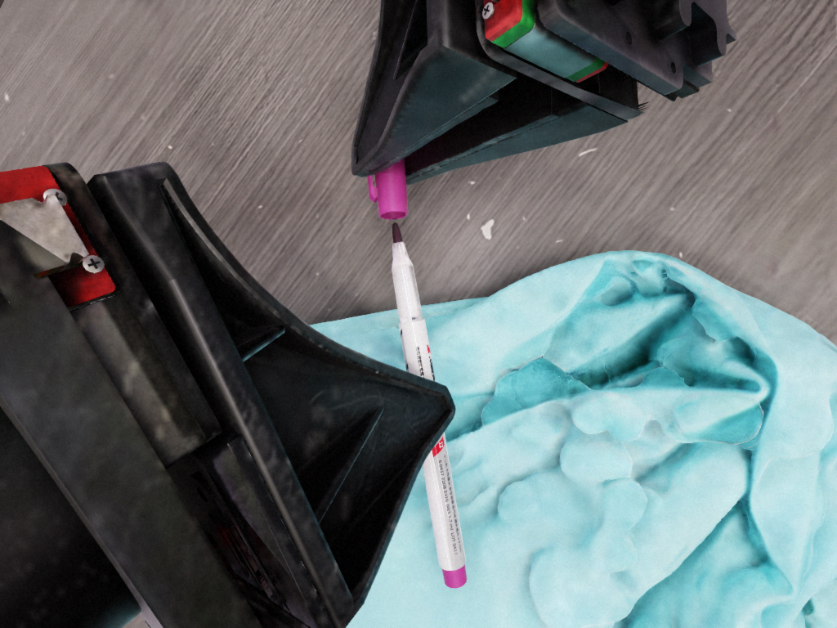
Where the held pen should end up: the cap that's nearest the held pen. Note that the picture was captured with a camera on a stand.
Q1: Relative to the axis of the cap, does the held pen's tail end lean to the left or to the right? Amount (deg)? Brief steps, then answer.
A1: Leading end at [394, 222]
50 mm back along its center line: [417, 357]
If it were straight, that would be at [405, 360]
The difference has a component of 12.3 px to the right
At about 2.75 px/mm, that's 12.3 / 2.75 = 4.5 mm
Its tail end leans asin(4.5 / 50) = 5° that way, so its leading end points to the left
Answer: 5° right
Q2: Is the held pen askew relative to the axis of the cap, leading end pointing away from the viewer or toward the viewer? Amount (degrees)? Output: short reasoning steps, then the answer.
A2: If it were straight, the held pen would be seen about 75° from end-on
It's seen about 81° from end-on
Its tail end leans 81 - 75 = 6° away from the viewer, so its leading end points toward the viewer
Answer: 6° toward
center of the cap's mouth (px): [393, 215]
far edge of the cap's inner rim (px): [393, 219]
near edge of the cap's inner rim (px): [393, 212]
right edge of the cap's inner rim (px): [406, 214]
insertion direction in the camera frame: [-0.08, -1.00, 0.05]
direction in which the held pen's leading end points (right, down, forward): [-0.17, -0.98, -0.05]
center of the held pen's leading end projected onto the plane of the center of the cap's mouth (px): [394, 215]
